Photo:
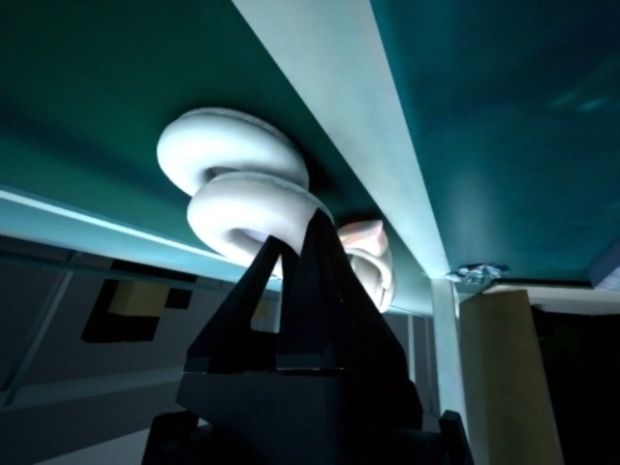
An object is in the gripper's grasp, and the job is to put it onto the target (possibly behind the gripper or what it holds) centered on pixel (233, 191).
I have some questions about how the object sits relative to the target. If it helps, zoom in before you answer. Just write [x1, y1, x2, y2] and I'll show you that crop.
[60, 60, 410, 410]
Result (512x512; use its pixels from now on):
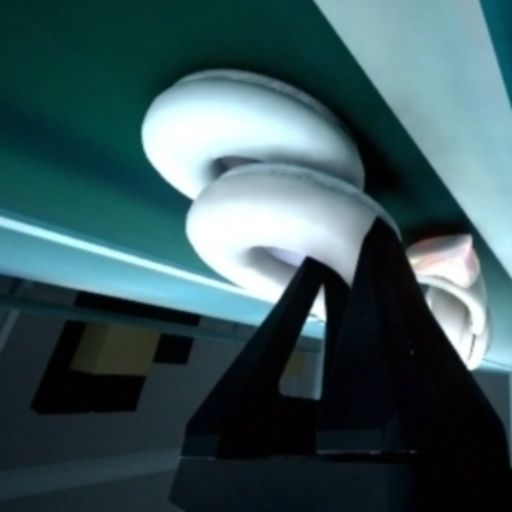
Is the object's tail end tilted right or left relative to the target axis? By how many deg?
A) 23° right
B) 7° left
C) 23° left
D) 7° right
B
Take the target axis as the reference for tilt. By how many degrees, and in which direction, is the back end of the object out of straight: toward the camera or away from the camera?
7°, toward the camera
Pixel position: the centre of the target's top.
(254, 192)
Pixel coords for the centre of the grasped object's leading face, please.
(309, 230)
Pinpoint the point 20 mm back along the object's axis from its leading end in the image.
(296, 267)
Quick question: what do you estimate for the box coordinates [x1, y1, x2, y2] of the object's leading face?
[214, 160, 401, 272]
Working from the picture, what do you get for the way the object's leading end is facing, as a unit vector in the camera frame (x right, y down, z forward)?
[0.20, -0.86, 0.47]
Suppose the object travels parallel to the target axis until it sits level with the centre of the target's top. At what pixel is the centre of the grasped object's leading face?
(313, 209)
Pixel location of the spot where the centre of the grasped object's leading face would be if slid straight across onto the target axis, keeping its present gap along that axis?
(248, 214)
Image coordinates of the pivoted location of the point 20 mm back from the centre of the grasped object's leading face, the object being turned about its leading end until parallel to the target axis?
(301, 270)
